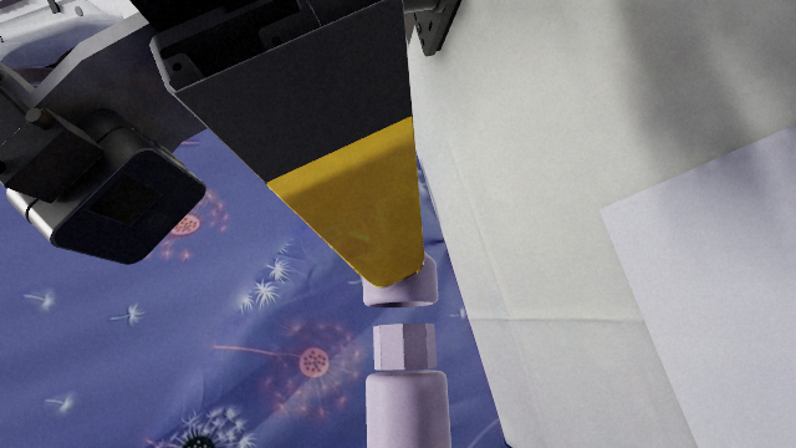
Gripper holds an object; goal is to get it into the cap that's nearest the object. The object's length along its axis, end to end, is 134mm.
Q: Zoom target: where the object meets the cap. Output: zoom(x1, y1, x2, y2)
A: zoom(270, 238, 480, 448)
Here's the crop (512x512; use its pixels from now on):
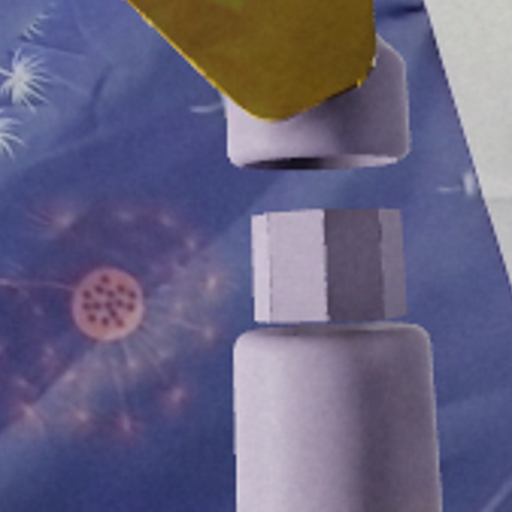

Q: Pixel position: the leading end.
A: (326, 213)

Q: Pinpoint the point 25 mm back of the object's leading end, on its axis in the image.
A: (336, 454)

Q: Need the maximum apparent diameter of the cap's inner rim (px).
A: 156 px

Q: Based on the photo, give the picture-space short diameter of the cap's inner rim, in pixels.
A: 14 px

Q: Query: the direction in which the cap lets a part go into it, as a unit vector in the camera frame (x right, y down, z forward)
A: [-0.04, -0.96, 0.27]

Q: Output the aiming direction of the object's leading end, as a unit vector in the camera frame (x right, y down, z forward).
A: [-0.04, -0.96, 0.29]

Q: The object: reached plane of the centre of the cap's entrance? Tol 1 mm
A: No

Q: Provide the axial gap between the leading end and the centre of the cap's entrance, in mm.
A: 6 mm

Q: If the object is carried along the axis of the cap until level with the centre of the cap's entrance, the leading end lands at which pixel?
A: (324, 161)

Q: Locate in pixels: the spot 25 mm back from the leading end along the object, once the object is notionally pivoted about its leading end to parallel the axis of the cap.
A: (336, 453)

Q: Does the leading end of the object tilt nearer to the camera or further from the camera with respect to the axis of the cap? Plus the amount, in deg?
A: Further, 1°

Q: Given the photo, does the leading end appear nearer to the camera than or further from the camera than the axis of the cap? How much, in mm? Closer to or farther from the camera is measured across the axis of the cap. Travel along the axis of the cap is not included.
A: Unclear from this view: probably between 5 mm nearer and 13 mm further. A closer look or another angle would help.

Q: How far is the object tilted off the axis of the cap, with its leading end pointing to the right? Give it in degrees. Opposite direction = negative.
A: 0
